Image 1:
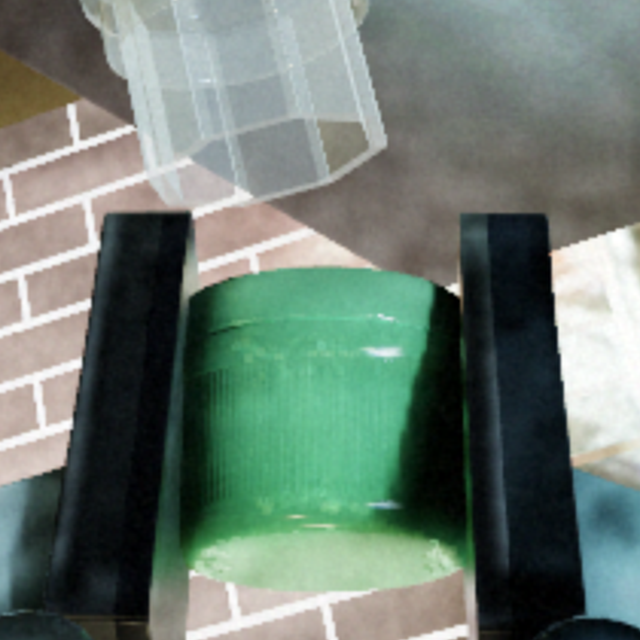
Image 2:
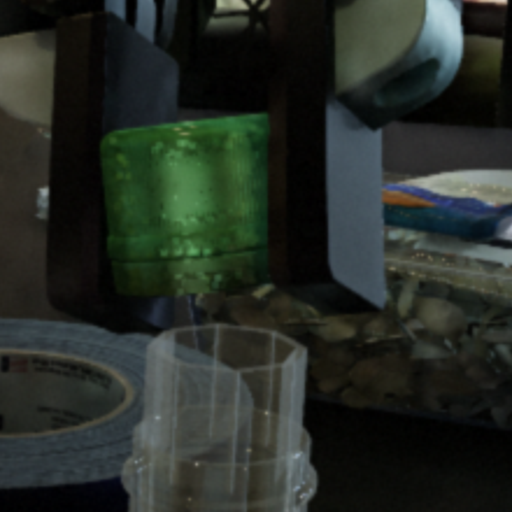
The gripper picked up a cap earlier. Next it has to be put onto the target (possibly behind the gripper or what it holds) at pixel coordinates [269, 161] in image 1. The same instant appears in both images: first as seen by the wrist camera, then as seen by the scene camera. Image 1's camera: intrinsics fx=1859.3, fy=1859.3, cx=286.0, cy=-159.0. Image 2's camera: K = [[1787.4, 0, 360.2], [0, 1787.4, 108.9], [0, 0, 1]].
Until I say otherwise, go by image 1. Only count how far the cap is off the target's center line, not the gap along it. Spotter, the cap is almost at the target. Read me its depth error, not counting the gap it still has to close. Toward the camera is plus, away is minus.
-9.2 mm

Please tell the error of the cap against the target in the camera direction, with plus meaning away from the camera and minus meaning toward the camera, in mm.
+9.2 mm

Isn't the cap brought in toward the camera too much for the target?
No

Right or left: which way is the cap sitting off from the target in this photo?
right

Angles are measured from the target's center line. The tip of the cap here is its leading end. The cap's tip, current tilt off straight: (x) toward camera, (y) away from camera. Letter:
y

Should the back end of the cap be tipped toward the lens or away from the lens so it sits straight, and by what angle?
Away from the lens, 5°

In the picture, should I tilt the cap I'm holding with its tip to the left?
Yes

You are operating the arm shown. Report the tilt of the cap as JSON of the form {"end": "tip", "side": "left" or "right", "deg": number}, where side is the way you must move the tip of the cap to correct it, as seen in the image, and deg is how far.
{"end": "tip", "side": "left", "deg": 13}
